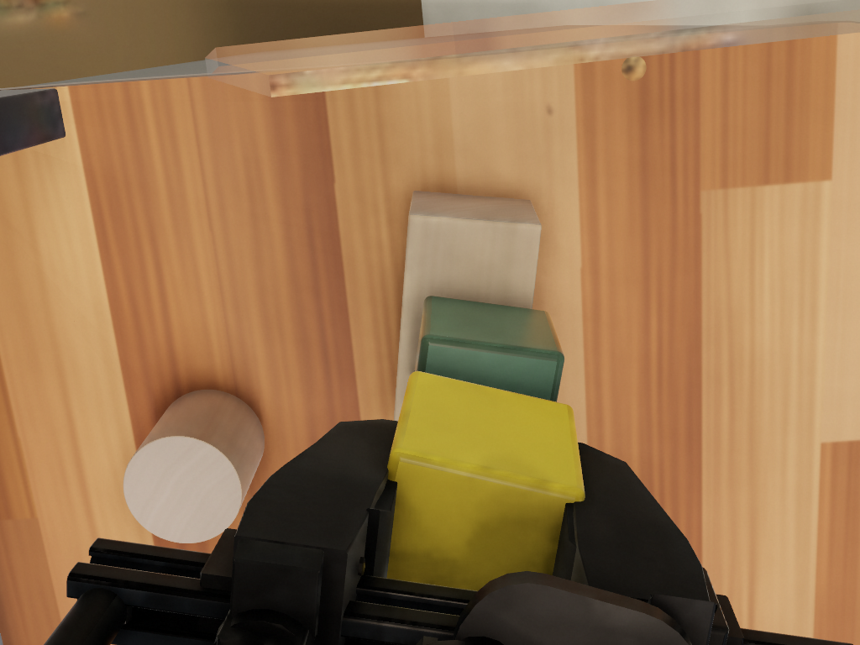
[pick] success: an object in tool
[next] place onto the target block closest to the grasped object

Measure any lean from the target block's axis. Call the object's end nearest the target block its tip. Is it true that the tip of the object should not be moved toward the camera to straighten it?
Yes

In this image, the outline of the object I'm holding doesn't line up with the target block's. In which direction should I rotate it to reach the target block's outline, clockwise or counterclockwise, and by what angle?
Counterclockwise, 4°.

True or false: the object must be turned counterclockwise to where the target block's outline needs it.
True

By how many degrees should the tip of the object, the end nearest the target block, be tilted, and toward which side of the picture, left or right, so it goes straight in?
4° to the left

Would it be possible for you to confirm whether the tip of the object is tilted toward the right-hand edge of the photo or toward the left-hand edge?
It is tilted toward the right-hand edge.

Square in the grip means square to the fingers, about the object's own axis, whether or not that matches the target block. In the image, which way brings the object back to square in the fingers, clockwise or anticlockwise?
anticlockwise

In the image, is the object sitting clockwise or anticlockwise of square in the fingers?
clockwise

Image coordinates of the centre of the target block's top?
(483, 413)

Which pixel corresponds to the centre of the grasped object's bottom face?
(475, 455)

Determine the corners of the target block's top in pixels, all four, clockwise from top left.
(421, 335), (566, 354), (542, 487), (403, 469)

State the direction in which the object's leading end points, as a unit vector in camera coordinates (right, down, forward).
[0.08, -0.34, 0.94]

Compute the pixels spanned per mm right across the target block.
5.1

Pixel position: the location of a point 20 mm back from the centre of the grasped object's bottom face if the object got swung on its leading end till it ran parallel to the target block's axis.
(478, 510)

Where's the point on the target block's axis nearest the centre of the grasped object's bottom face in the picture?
(487, 456)

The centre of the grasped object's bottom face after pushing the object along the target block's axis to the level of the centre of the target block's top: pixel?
(472, 412)

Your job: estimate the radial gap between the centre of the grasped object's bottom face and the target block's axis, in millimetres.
2
